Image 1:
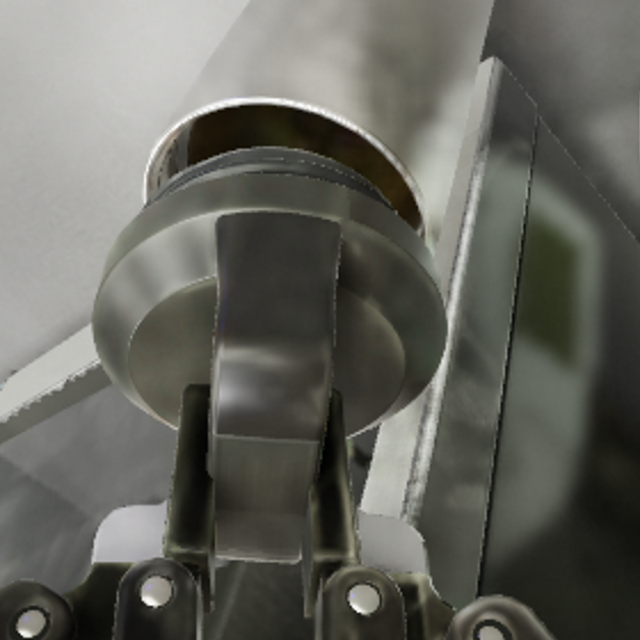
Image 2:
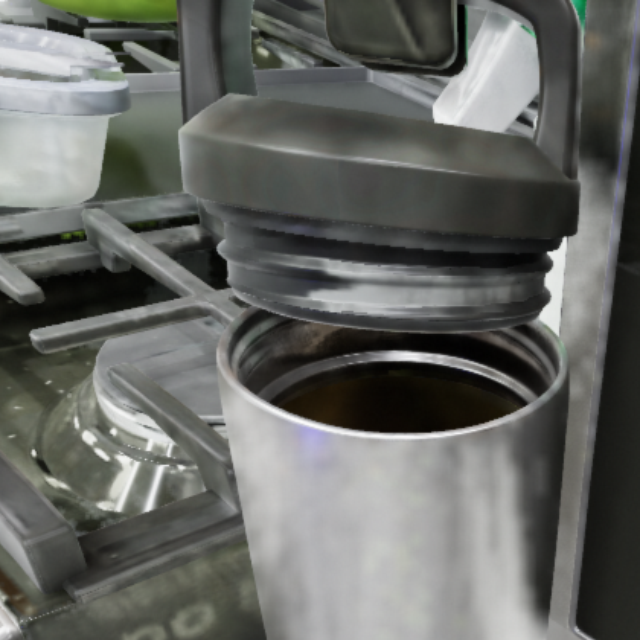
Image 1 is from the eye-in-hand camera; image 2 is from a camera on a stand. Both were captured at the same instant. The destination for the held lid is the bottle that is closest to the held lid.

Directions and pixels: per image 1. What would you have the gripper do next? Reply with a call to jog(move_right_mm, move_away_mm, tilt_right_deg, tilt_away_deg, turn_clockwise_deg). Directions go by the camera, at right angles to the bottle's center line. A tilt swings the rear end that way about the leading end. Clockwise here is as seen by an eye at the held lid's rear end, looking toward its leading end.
jog(-0.2, 1.1, -14, 4, 0)
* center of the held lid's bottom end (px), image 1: (270, 255)
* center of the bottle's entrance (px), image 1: (279, 232)
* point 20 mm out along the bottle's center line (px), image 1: (256, 286)
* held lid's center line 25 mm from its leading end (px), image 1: (267, 332)
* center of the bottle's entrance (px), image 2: (401, 347)
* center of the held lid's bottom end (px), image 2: (394, 304)
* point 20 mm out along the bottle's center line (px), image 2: (397, 259)
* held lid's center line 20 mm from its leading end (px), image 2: (393, 205)
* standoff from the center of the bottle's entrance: 9.8 mm
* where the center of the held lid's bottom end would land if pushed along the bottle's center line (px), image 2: (396, 345)
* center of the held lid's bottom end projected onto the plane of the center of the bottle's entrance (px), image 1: (281, 229)
